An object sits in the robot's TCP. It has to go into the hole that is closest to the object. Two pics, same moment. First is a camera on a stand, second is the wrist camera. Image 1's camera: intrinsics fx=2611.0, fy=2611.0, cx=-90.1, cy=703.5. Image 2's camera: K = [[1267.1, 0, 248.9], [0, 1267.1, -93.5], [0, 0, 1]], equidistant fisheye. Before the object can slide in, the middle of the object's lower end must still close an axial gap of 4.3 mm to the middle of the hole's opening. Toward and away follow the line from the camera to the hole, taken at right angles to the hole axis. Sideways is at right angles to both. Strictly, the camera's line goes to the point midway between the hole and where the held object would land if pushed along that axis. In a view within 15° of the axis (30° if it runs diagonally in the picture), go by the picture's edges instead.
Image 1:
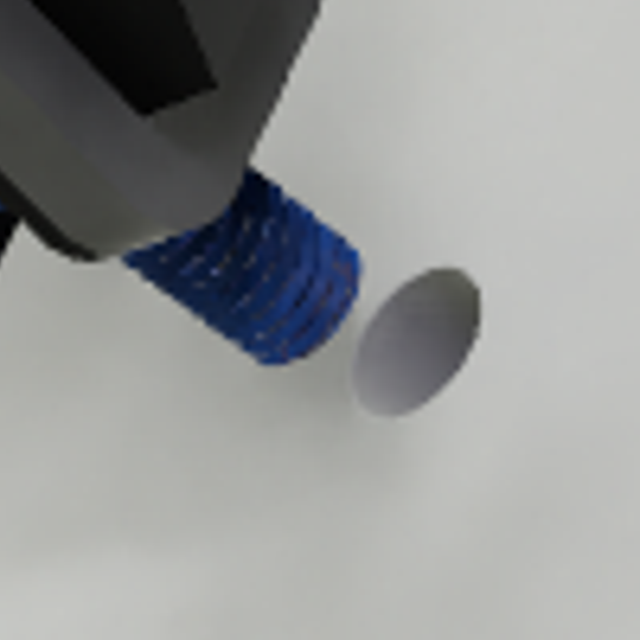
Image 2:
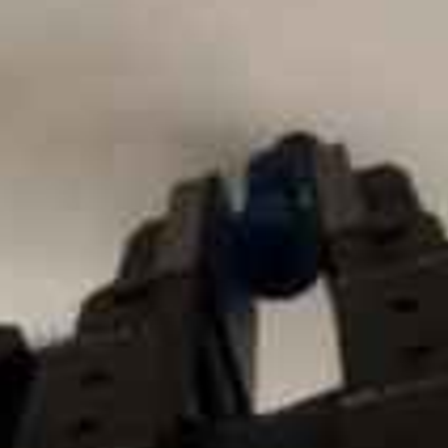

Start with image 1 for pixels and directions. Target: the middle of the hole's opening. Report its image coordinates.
[413, 341]

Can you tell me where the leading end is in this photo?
[308, 306]

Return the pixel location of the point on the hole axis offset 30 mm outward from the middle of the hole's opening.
[11, 59]

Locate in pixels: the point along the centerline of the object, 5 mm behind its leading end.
[245, 260]

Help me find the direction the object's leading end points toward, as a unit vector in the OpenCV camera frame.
[0.76, 0.42, 0.50]

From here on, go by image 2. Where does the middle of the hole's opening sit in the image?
[297, 158]

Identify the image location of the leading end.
[272, 172]

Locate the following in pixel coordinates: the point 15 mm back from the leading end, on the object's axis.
[275, 219]

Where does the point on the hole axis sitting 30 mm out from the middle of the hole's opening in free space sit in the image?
[316, 261]

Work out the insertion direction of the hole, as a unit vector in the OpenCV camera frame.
[-0.05, -0.30, 0.95]

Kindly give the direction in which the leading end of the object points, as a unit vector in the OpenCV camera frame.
[-0.01, -0.26, 0.96]

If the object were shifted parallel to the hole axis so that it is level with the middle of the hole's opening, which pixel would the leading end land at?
[271, 158]

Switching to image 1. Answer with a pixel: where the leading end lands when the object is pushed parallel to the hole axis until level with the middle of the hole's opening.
[360, 341]

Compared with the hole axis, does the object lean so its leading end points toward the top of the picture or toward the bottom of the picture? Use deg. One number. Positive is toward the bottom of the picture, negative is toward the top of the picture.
1

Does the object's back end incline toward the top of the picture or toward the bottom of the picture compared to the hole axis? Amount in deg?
Up, 1 degree

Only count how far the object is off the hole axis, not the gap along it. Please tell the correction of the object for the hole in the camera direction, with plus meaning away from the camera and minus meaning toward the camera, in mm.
-4 mm

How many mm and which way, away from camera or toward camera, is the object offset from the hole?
4 mm away from the camera.

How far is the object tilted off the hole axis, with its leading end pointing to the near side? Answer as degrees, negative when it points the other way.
3
